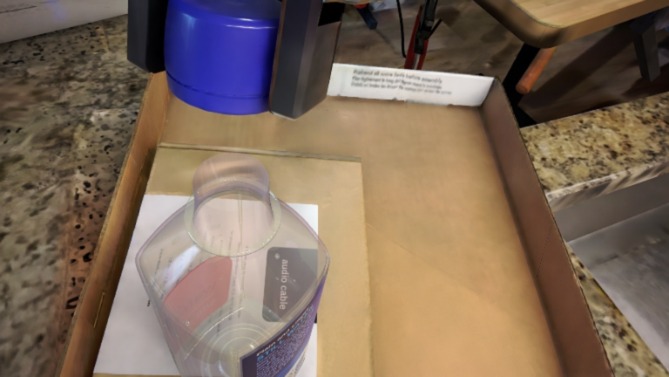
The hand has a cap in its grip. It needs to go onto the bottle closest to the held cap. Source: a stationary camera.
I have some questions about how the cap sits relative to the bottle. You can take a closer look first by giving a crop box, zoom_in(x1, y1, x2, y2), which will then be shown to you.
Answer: zoom_in(90, 0, 400, 310)
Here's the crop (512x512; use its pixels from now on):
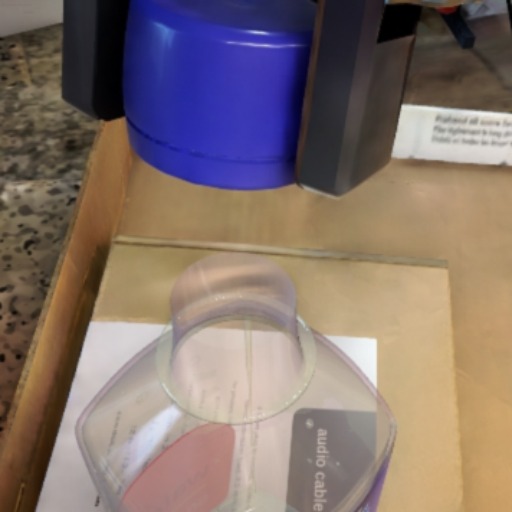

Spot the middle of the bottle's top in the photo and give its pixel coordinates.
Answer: (234, 297)

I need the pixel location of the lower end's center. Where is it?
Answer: (229, 148)

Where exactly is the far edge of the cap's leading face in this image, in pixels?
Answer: (224, 111)

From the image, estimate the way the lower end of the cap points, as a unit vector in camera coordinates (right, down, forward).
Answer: [-0.19, 0.82, 0.55]

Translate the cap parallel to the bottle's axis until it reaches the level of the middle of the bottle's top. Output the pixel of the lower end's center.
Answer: (236, 282)

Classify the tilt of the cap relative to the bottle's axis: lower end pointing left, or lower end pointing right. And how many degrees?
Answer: Left, 6.3°

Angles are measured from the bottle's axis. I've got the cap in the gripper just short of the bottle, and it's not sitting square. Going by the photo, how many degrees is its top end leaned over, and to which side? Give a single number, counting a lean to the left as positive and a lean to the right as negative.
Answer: -6.3°

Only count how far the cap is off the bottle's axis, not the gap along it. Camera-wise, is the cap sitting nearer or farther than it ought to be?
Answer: farther

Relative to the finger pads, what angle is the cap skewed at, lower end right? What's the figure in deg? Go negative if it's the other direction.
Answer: -0.8

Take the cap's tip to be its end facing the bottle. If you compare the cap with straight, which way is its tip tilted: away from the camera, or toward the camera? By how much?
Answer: Toward the camera, 17.5 degrees

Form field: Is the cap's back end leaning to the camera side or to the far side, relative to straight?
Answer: The back end leans 17.5° to the far side.
